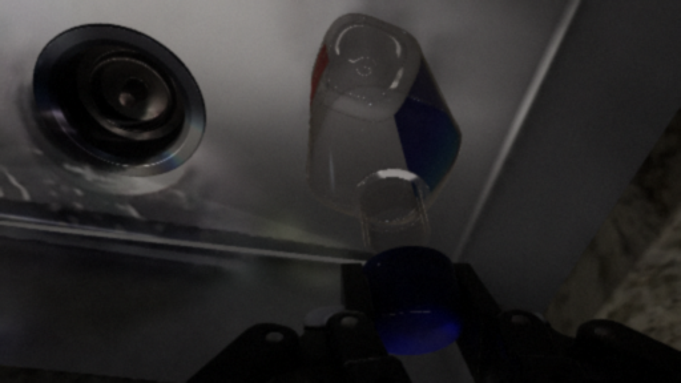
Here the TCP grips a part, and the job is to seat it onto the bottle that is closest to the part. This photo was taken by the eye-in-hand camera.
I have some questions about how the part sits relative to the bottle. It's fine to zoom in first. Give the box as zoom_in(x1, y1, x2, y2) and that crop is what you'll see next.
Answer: zoom_in(290, 170, 500, 380)
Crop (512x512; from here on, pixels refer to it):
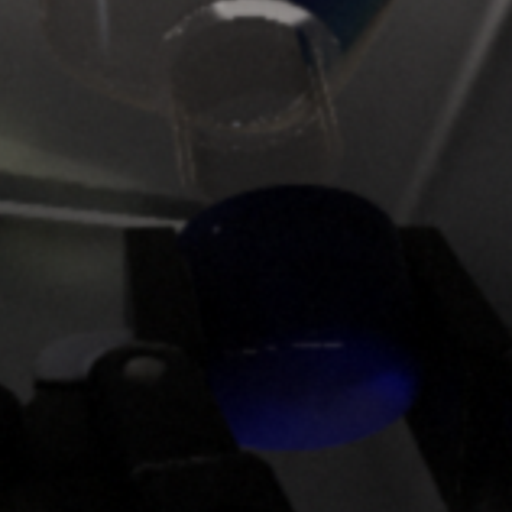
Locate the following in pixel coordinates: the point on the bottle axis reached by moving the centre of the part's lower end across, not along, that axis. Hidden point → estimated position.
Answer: x=279, y=265
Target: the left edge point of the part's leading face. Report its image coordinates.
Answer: x=170, y=269
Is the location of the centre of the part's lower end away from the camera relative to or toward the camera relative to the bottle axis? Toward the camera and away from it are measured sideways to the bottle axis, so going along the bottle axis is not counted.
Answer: Toward
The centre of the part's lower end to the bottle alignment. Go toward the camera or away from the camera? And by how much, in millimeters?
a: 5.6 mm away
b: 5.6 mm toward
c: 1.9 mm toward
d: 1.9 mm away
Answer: d
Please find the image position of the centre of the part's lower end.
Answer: x=283, y=254
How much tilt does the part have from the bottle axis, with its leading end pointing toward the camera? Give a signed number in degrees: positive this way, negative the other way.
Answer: 10
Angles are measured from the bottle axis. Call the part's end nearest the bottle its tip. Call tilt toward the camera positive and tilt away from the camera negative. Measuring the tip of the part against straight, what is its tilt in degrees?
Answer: +10°
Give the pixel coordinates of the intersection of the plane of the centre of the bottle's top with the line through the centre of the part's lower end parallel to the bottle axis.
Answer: x=263, y=147
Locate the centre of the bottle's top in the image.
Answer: x=259, y=158
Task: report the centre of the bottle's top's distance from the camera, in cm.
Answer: 18.4 cm
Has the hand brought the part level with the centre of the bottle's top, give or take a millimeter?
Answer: No
